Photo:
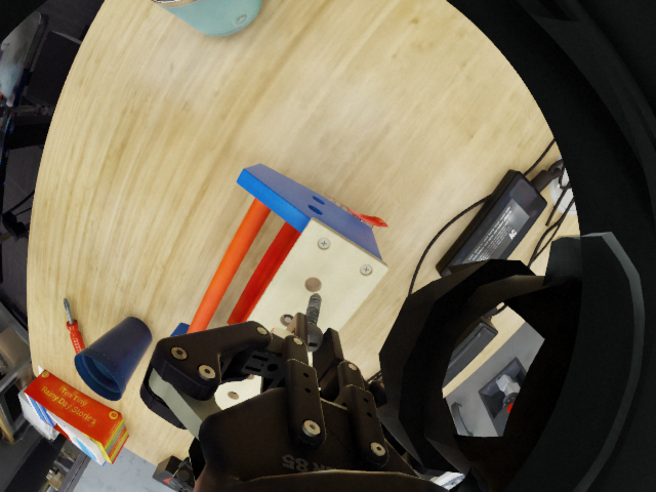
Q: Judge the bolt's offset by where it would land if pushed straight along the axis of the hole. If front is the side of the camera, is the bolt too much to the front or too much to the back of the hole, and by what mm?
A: Too much to the back, 3.6 mm.

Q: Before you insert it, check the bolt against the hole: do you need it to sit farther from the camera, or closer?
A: Closer

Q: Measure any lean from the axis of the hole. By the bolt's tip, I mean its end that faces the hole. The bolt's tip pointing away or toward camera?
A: toward

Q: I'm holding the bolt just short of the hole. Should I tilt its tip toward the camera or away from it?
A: Away from the camera.

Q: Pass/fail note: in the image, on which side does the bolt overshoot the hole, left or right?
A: Right

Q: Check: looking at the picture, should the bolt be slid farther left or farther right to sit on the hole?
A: Farther left

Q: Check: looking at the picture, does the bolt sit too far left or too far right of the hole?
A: Too far right

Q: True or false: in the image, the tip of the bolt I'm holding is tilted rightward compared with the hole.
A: True
